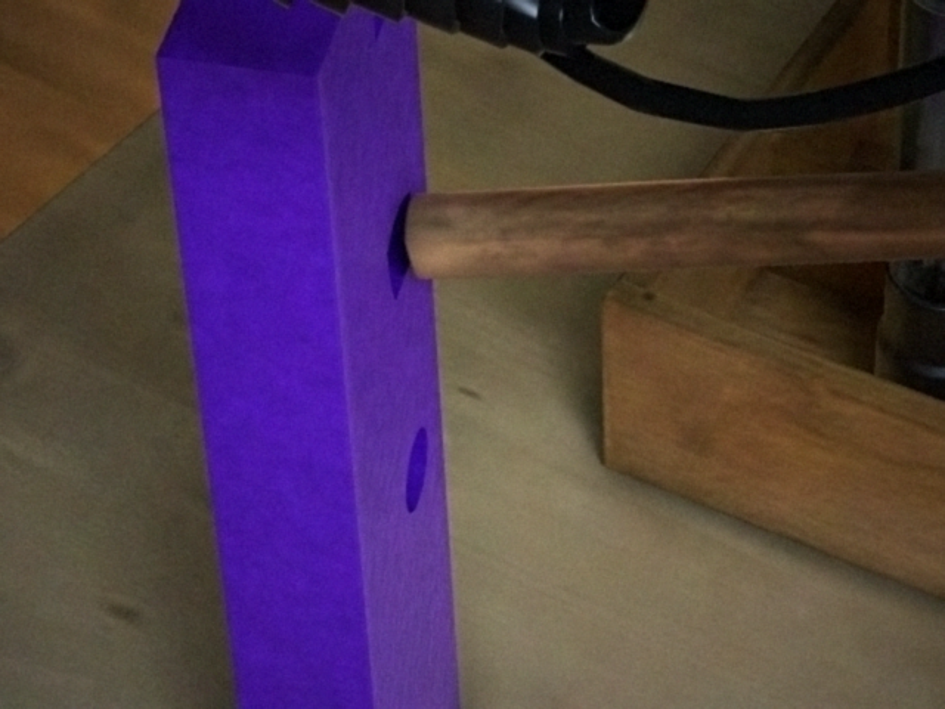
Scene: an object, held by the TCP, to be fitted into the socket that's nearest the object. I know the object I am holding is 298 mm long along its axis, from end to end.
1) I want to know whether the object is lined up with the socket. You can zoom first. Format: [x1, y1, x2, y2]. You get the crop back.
[260, 30, 630, 400]
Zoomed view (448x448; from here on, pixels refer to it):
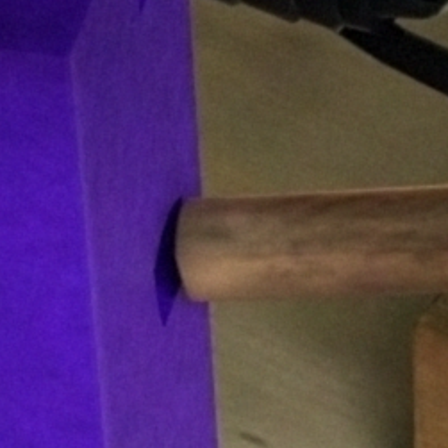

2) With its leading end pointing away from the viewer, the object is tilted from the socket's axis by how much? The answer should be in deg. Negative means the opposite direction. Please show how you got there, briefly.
If it were straight, the object would be seen about 78° from end-on
It's seen about 77° from end-on
Its rear end leans 78 - 77 = 1° toward the viewer, so its leading end points away from the viewer
Answer: +1

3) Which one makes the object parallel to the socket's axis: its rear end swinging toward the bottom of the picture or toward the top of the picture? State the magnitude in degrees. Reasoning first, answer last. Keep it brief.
Leading end at (184, 250)
30 mm back along its center line: (383, 244)
If it were straight, that would be at (381, 277)
The difference has a component of 32.4 px toward the top of the picture
At about 6.81 px/mm, that's 32.4 / 6.81 = 4.8 mm
Its rear end leans asin(4.8 / 30) = 9° that way, so its leading end points toward the bottom of the picture
Answer: Down, 9 degrees

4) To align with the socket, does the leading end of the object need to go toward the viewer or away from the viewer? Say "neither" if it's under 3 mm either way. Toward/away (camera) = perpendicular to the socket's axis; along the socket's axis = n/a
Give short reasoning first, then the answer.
Leading end at (184, 250), socket at (170, 261)
Gap along the axis ≈ 2.0 mm
Pushed straight in, it lands at (171, 249)
Its miss has a component of 0.4 px toward the viewer
Scale that way ≈ 1.45 px/mm
Offset = 0.4 / 1.45 = 0.3 mm
Answer: neither
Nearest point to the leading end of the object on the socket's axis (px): (182, 263)
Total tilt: 9 degrees
